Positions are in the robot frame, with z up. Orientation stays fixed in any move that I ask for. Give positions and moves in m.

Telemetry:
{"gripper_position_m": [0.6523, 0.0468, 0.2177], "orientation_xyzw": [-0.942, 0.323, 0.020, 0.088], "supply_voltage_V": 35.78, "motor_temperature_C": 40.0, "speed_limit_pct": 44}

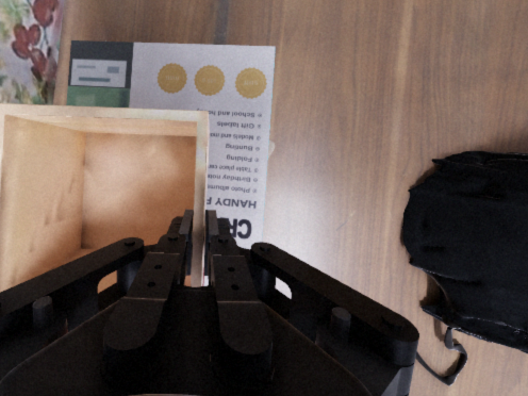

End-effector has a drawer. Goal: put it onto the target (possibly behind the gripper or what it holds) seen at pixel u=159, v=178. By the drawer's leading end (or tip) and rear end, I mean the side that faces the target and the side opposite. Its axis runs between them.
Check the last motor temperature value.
40.0 C
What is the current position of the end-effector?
[0.6523, 0.0468, 0.2177]
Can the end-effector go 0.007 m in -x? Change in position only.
[-0.0070, 0.0000, 0.0000]
